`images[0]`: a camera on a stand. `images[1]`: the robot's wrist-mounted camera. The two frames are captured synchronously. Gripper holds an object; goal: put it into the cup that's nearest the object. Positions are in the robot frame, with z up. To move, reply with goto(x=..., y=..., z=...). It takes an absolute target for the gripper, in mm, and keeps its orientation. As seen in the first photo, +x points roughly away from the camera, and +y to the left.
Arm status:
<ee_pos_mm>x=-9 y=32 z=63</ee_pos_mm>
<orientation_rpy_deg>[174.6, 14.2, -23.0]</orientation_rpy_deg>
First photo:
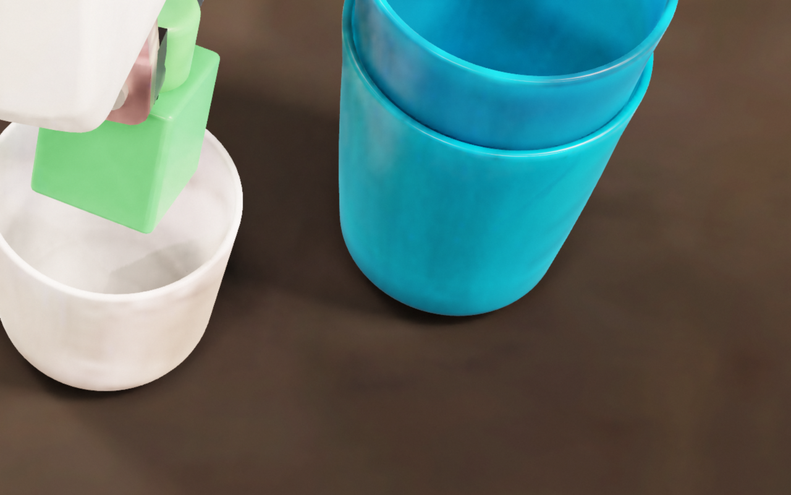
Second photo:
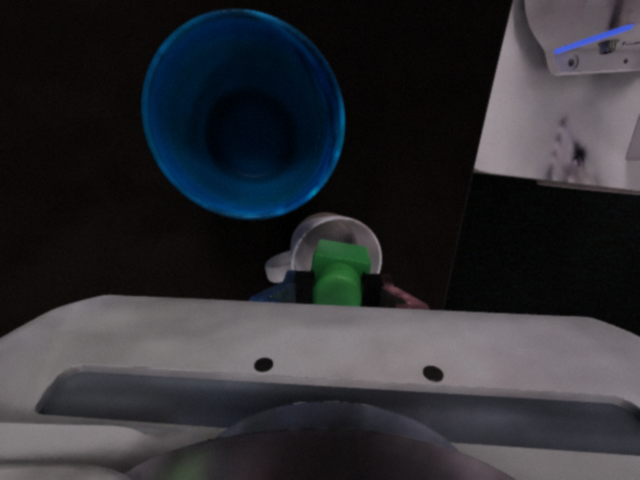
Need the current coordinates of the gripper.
x=-9 y=32 z=63
